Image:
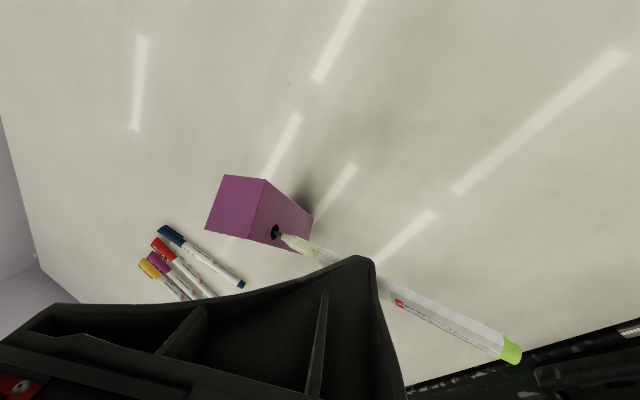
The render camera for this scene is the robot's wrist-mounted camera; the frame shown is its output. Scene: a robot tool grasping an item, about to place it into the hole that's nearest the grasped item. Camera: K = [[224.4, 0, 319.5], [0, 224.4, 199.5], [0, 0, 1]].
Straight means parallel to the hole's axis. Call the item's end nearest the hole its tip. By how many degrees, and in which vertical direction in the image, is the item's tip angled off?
13.4° up

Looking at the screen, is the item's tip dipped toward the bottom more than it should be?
No

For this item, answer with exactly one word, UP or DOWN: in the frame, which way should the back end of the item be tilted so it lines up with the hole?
UP

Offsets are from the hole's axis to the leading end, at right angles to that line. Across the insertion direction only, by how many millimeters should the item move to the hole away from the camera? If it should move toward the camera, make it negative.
+2 mm

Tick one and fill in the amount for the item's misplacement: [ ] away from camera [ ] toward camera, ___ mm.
Toward camera, 2 mm

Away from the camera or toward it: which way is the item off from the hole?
toward
